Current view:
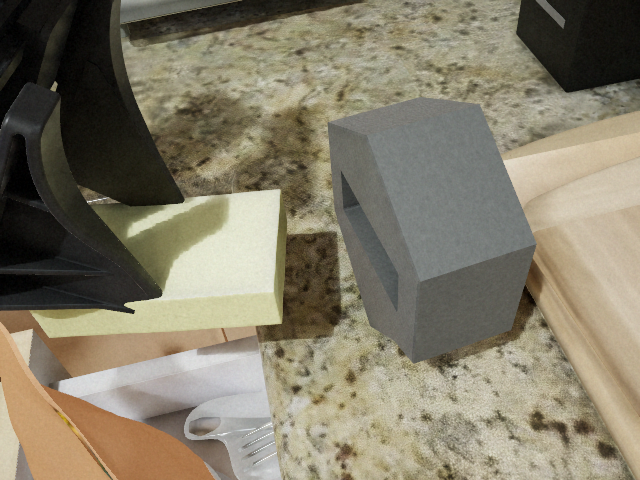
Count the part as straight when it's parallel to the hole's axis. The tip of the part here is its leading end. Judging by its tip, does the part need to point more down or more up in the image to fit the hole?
up
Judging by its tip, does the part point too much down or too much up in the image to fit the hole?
down
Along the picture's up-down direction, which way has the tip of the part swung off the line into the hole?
Downward
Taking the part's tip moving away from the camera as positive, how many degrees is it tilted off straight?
-14°
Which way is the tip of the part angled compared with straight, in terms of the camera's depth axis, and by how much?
Toward the camera, 14°
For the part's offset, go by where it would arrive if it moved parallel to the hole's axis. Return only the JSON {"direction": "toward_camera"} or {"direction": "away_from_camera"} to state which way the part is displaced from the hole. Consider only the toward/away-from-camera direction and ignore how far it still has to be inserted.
{"direction": "away_from_camera"}
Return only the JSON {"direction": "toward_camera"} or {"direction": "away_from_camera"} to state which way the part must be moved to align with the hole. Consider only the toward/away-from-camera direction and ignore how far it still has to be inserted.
{"direction": "toward_camera"}
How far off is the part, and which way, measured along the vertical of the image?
5.5 mm toward the top
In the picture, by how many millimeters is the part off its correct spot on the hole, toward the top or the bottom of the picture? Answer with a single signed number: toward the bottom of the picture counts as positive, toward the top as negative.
-5.5 mm
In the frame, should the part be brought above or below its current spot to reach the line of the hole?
Below
